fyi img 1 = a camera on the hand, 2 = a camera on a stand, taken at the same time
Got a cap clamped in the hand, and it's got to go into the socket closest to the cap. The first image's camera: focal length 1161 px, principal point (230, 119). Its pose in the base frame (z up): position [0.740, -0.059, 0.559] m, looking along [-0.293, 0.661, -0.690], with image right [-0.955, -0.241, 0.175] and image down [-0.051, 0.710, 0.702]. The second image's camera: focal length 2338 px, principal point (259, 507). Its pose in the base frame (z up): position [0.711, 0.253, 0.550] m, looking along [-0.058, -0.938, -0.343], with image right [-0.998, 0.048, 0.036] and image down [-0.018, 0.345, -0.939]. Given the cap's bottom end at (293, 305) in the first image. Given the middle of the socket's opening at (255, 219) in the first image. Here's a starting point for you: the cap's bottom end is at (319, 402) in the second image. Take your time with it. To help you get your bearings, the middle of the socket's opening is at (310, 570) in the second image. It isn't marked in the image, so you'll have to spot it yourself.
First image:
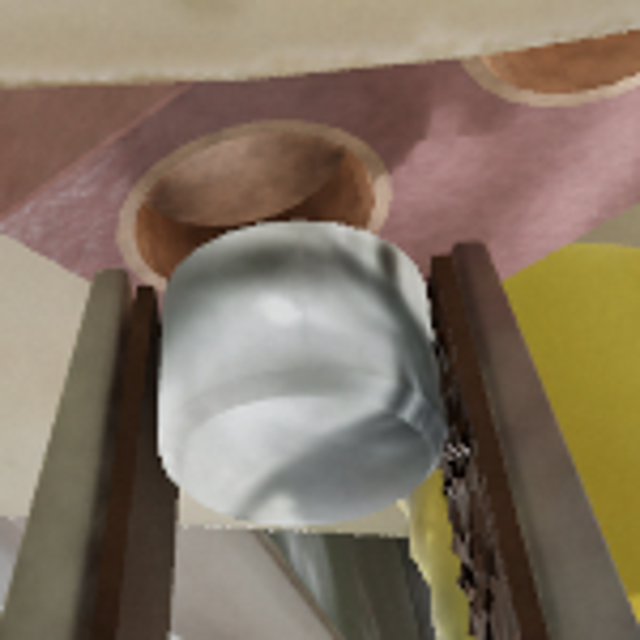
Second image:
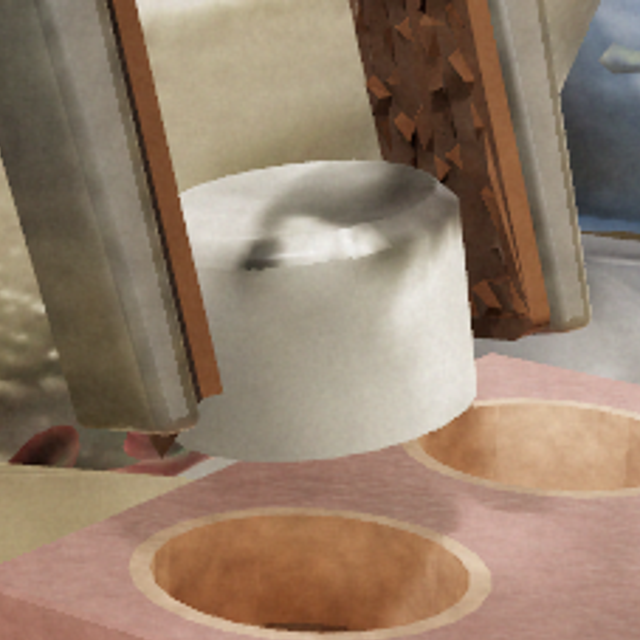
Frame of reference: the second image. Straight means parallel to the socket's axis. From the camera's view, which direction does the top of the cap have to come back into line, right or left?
Right

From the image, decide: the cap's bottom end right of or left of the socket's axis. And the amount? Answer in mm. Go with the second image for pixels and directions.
Right, 0.1 mm

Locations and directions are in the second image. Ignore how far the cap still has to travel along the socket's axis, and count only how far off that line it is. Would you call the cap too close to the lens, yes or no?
No

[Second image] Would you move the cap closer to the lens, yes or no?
Yes

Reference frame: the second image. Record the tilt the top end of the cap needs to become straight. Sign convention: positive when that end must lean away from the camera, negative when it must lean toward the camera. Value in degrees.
3°
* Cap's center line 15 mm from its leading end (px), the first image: (300, 423)
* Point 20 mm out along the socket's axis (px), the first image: (289, 353)
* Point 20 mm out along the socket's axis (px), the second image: (319, 370)
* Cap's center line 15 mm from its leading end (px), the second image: (301, 251)
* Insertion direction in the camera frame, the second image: [-0.04, 0.94, 0.34]
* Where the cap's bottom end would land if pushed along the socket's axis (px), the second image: (312, 557)
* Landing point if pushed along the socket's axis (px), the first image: (266, 201)
